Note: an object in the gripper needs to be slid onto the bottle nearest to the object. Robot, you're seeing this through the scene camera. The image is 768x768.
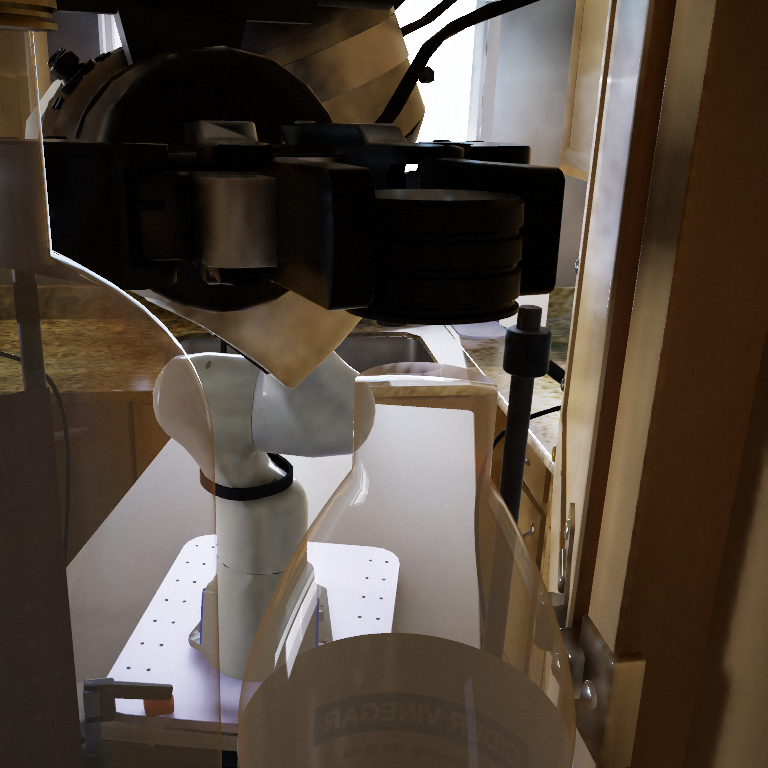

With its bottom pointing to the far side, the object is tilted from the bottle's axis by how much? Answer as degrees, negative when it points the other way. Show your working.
If it were straight, the object would be seen about 75° from end-on
It's seen about 79° from end-on
Its rear end leans 79 - 75 = 4° to the far side, so its bottom points to the near side
So: -4

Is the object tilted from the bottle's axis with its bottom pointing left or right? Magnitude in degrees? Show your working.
Bottom at [430, 307]
10 mm back along its center line: [431, 248]
If it were straight, that would be at [433, 249]
The difference has a component of 2.1 px left
At about 6.03 px/mm, that's 2.1 / 6.03 = 0.3 mm
Its rear end leans asin(0.3 / 10) = 2° that way, so its bottom points right
So: 2 deg right
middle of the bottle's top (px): [426, 384]
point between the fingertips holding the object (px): [451, 236]
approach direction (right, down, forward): [-0.04, 0.94, 0.33]
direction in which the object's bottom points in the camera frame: [-0.01, 0.96, 0.27]
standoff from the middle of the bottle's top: 13.8 mm
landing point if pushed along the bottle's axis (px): [425, 384]
